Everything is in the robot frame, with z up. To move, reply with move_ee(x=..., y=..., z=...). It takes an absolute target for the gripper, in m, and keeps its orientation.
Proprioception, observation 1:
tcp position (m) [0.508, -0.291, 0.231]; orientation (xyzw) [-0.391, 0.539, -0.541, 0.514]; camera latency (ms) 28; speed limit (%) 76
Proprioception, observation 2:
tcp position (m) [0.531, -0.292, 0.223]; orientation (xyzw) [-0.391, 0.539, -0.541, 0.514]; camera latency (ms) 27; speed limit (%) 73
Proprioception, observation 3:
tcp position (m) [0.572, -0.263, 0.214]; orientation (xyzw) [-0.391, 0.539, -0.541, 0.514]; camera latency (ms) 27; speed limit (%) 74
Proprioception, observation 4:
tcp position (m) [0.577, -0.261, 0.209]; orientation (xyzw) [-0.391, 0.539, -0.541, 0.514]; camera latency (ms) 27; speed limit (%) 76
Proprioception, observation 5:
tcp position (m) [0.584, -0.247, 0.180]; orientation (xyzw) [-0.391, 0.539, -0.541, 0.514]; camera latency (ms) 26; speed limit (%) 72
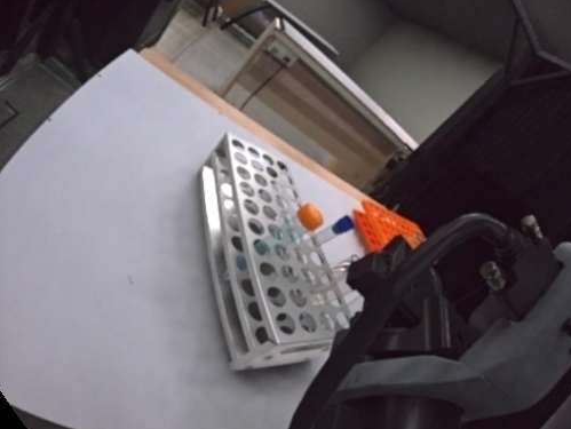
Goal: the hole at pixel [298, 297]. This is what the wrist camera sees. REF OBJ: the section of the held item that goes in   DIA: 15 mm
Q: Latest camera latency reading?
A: 26 ms

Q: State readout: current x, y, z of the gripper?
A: [0.584, -0.247, 0.180]

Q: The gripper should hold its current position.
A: move_ee(x=0.584, y=-0.247, z=0.180)
